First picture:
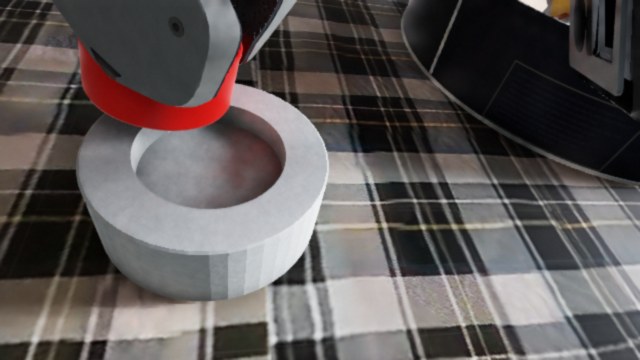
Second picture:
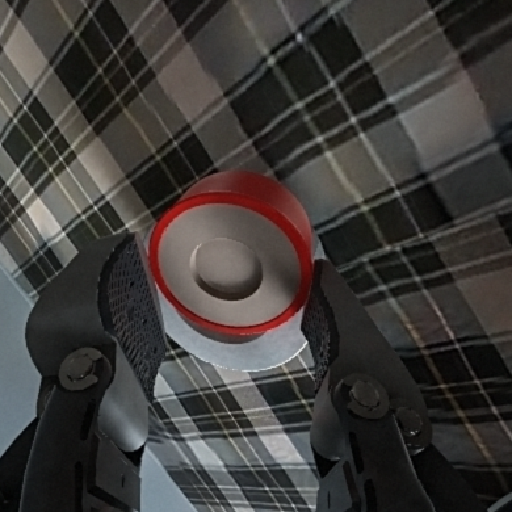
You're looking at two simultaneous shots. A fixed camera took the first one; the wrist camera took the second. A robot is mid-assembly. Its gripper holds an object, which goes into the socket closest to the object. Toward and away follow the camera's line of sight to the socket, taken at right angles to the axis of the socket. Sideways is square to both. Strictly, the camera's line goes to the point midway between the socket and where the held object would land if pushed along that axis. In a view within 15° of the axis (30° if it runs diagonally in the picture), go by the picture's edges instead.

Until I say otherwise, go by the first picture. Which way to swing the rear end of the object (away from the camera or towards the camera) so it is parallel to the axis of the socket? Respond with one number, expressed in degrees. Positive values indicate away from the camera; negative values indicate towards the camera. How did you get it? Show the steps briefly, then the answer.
If it were straight, the object would be seen about 54° from end-on
It's seen about 57° from end-on
Its rear end leans 57 - 54 = 3° away from the camera, so its leading end points towards the camera
=> -3
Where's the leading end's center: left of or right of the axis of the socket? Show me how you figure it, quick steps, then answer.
Leading end at [161, 89], socket at [212, 149]
Gap along the axis ≈ 4.4 mm
Pushed straight in, it lands at [162, 99]
Its miss has a component of 44.4 px left
Scale that way ≈ 2.83 px/mm
Offset = 44.4 / 2.83 = 15.7 mm
=> Left
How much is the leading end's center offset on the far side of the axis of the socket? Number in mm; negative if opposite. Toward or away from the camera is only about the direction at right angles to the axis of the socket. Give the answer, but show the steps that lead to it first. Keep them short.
The first picture: leading end at [161, 89], socket at [212, 149]
The second picture: leading end at [239, 236], socket at [216, 294]
Let g be the gap along the axis, d the offset away from the first picture's camera, and s the offset to the right in the first picture
s ≈ -15.7 mm
In the first picture it looks 23.0 mm out along the axis: 0.71 g + 0.7 d + 0.05 s = 23.0
In the second picture it looks -22.5 mm out along the axis: 0.64 g - 0.74 d + 0.22 s = -22.5
Solving: g = 4.4 mm, d = 29.5 mm
=> 29.5
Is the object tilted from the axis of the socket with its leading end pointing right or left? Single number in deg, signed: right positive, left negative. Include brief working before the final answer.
Leading end at [161, 89]
10 mm back along its center line: [162, 66]
If it were straight, that would be at [158, 66]
The difference has a component of 4.7 px right
At about 2.95 px/mm, that's 4.7 / 2.95 = 1.6 mm
Its rear end leans asin(1.6 / 10) = 9° that way, so its leading end points left
=> -9
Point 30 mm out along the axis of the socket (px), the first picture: [209, 78]
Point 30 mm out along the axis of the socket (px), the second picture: [185, 336]
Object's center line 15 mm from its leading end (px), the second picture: [231, 256]
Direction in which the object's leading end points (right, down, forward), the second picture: [0.28, -0.48, 0.83]
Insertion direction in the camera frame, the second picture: [0.42, -0.39, 0.82]
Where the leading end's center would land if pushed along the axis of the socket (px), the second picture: [243, 232]
